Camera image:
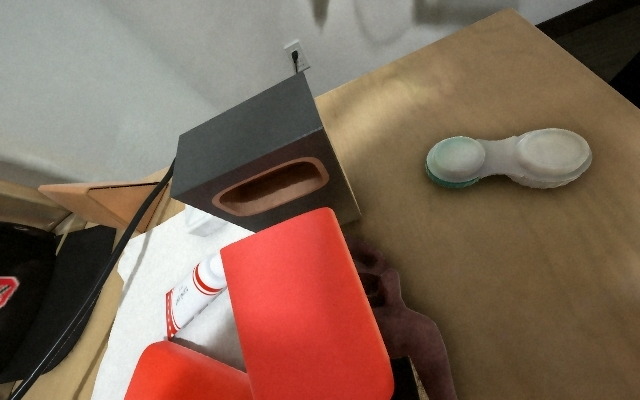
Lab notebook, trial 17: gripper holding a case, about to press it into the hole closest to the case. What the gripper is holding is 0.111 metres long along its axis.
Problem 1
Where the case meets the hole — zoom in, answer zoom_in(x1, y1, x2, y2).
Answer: zoom_in(130, 10, 520, 400)
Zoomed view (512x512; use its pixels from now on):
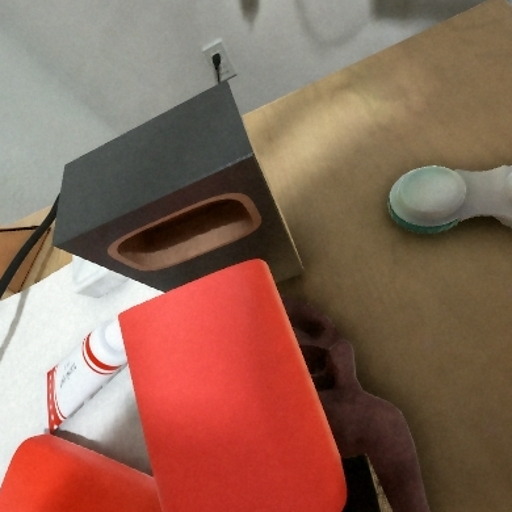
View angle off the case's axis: 80.6°
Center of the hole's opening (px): (187,237)
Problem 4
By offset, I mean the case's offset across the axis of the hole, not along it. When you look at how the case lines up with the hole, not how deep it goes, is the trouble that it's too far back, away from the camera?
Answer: No
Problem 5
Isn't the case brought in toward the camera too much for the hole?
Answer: Yes
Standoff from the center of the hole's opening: 19.9 mm
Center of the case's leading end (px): (194,289)
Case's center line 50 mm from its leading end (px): (259,500)
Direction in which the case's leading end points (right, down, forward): [-0.34, -0.91, 0.24]
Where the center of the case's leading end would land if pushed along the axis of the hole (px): (186,229)
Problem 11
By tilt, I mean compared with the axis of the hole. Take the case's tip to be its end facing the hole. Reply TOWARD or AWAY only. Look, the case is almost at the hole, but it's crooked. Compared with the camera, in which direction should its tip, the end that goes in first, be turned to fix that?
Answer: AWAY
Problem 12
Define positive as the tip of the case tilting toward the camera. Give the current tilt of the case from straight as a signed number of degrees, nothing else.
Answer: 13.3
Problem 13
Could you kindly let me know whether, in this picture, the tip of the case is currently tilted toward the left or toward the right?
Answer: The tip is tilted toward the left.
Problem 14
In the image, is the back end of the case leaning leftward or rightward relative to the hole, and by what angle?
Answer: Rightward, 8.7°
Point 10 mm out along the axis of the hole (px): (190,264)
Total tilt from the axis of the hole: 15.9°
